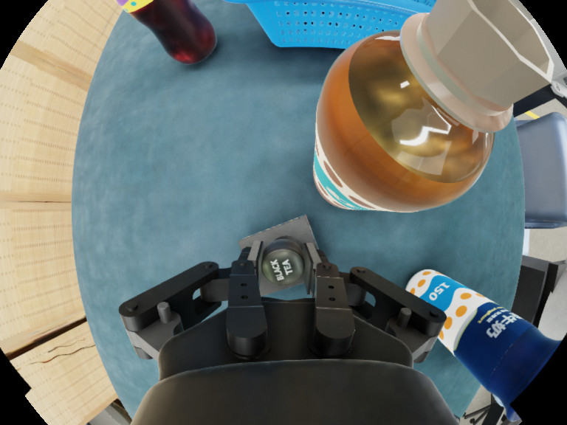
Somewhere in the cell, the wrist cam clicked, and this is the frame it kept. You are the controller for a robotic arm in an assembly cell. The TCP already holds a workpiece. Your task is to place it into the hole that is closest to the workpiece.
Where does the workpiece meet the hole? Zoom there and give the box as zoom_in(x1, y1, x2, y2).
zoom_in(230, 200, 330, 300)
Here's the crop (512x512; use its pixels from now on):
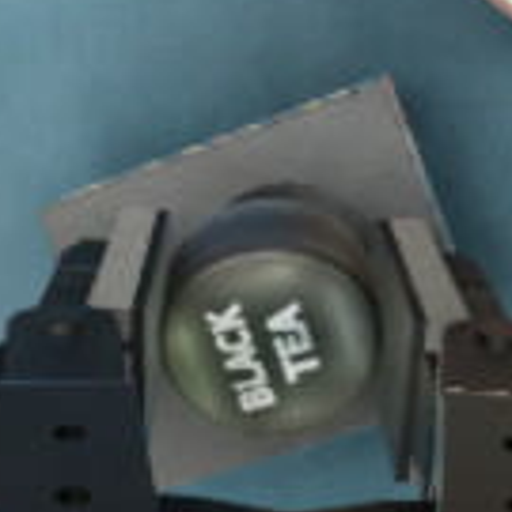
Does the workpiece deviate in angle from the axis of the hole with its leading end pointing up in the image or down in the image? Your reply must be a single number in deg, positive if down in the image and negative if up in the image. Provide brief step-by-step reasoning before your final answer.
Leading end at (269, 296)
10 mm back along its center line: (270, 327)
If it were straight, that would be at (260, 313)
The difference has a component of 15.0 px down in the image
At about 7.16 px/mm, that's 15.0 / 7.16 = 2.1 mm
Its back end leans asin(2.1 / 10) = 12° that way, so its leading end points up in the image
Final answer: -12
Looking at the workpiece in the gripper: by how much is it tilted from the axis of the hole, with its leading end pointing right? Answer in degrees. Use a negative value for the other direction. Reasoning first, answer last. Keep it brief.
Leading end at (269, 296)
10 mm back along its center line: (270, 327)
If it were straight, that would be at (260, 313)
The difference has a component of 9.4 px right
At about 7.45 px/mm, that's 9.4 / 7.45 = 1.3 mm
Its back end leans asin(1.3 / 10) = 7° that way, so its leading end points left
Final answer: -7
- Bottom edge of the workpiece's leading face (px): (269, 387)
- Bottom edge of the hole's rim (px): (289, 373)
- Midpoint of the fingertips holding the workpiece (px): (270, 295)
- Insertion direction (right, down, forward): [0.12, -0.02, 0.99]
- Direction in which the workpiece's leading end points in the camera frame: [-0.01, -0.23, 0.97]
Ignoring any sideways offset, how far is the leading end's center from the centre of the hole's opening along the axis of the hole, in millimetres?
Hard to tell from nearly end-on: about 4 to 23 mm. A side view would help.
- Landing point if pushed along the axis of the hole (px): (284, 269)
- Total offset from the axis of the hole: 1.8 mm
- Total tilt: 14°
